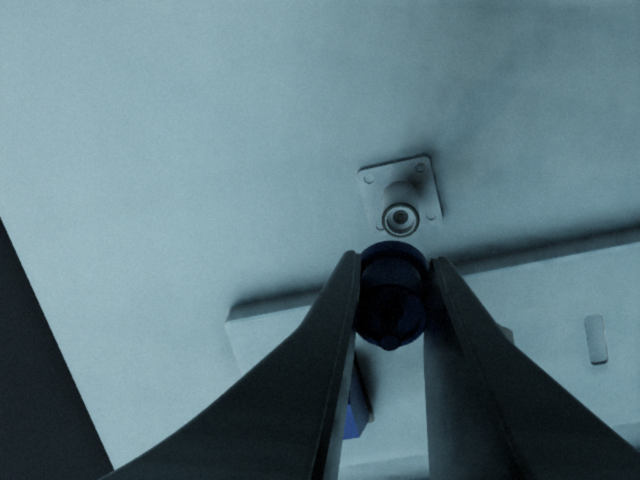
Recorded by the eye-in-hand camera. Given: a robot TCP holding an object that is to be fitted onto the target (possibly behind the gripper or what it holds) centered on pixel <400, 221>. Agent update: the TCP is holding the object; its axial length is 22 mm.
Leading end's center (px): [391, 272]
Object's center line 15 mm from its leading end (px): [390, 317]
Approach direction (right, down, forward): [0.09, -0.40, 0.91]
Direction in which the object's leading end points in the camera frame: [0.09, -0.49, 0.87]
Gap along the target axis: 26.1 mm
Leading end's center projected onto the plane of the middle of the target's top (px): [392, 220]
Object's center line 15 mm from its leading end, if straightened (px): [390, 310]
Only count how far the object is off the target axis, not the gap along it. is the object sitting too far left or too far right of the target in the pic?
too far left
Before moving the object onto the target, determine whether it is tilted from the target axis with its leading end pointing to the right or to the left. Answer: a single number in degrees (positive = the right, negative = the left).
+0.2
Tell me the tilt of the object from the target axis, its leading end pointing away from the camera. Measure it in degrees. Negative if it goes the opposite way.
-5.7
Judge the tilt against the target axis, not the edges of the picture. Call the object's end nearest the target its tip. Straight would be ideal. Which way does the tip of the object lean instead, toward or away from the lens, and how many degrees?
Toward the lens, 5.7°
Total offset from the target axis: 1.9 mm
